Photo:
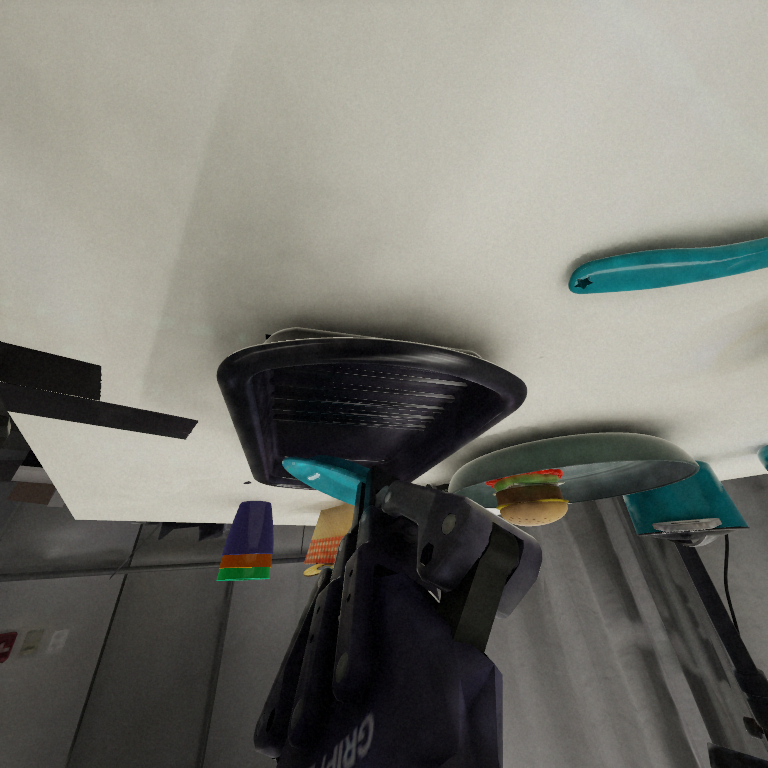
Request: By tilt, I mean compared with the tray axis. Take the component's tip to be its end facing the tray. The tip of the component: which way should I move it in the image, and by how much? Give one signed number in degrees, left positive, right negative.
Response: 21.3°
